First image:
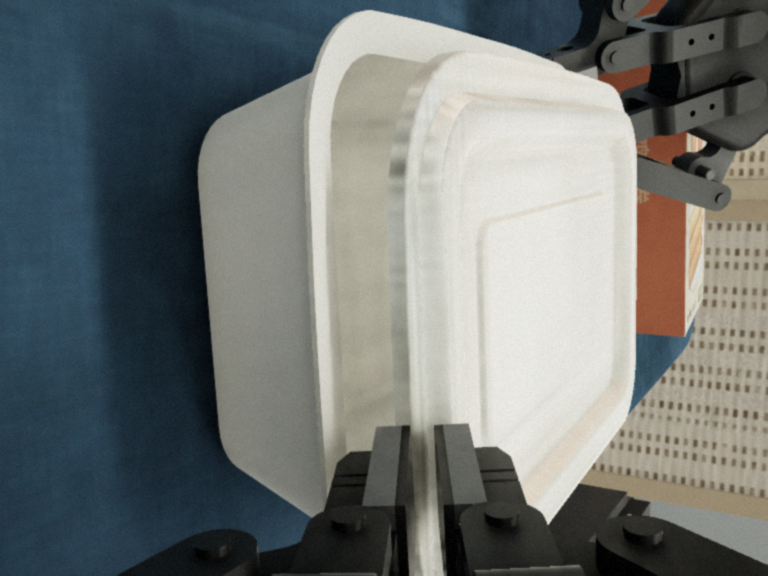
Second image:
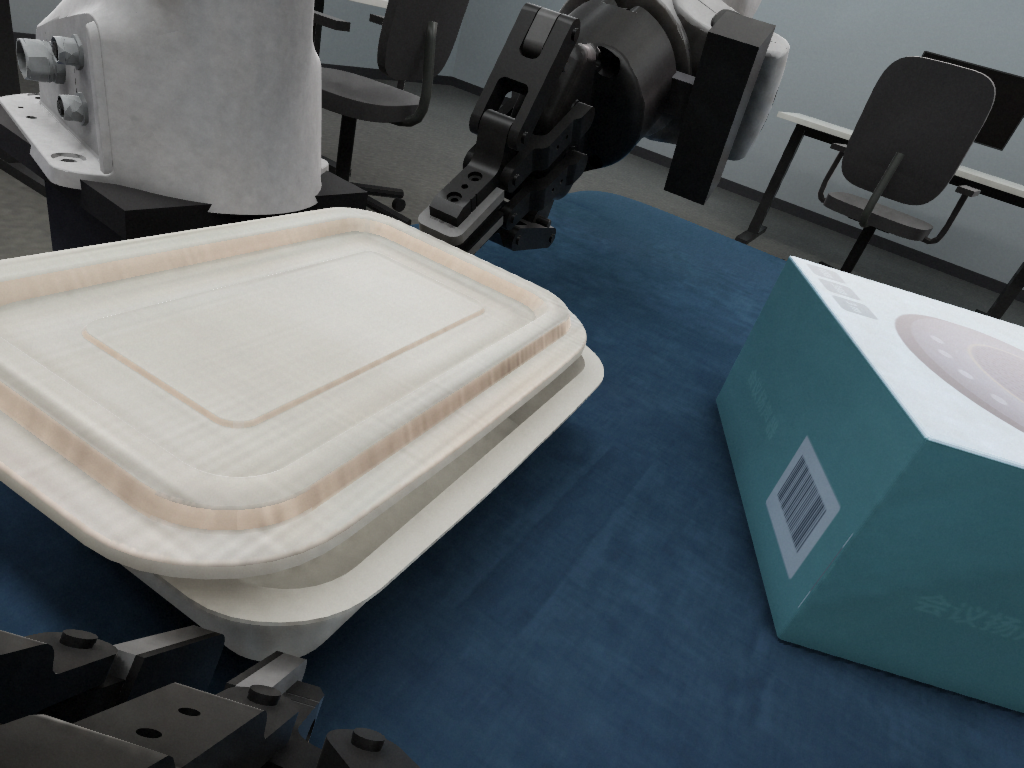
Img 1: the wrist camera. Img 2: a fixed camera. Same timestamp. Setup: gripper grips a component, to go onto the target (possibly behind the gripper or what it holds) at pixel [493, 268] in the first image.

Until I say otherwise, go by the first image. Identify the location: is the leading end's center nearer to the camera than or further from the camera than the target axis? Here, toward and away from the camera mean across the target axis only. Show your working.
The first image: leading end at [545, 296], target at [493, 268]
The second image: leading end at [321, 327], target at [359, 364]
Let g be the gap along the axis, d the offset away from the first image's camera, and s the offset downward in the first image
s ≈ 7.5 mm
In the first image it looks 15.6 mm out along the axis: 0.93 g + 0.36 d - 0.01 s = 15.6
In the second image it looks -13.0 mm across the axis (right is positive): -0.73 d - 0.69 s = -13.0
Solving: g = 12.7 mm, d = 10.7 mm
Answer: Further
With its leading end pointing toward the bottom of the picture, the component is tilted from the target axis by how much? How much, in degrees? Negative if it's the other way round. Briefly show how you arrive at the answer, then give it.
Leading end at [545, 296]
10 mm back along its center line: [579, 298]
If it were straight, that would be at [579, 298]
The difference has a component of 0.3 px toward the top of the picture
At about 3.47 px/mm, that's 0.3 / 3.47 = 0.1 mm
Its rear end leans asin(0.1 / 10) = 1° that way, so its leading end points toward the bottom of the picture
Answer: 1
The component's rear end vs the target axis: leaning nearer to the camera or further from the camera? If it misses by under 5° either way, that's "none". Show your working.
Leading end at [545, 296]
10 mm back along its center line: [579, 298]
If it were straight, that would be at [579, 298]
The difference has a component of 0.1 px nearer to the camera
At about 0.92 px/mm, that's 0.1 / 0.92 = 0.1 mm
Its rear end leans asin(0.1 / 10) = 1° that way, so its leading end points further from the camera
Answer: none
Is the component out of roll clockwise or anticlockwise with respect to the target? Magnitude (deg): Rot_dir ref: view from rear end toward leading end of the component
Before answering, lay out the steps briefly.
Across its leading end, its midline runs from [543, 68] to [547, 504]
Matched to the target, that would run from [543, 68] to [547, 504]
So it's rolled about 0°
Answer: 0°
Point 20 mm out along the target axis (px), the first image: [561, 271]
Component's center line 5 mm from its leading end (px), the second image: [323, 312]
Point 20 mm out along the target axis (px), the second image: [367, 310]
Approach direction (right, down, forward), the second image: [-0.25, 0.83, 0.50]
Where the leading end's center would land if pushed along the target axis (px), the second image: [317, 361]
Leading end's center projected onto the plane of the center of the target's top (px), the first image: [504, 294]
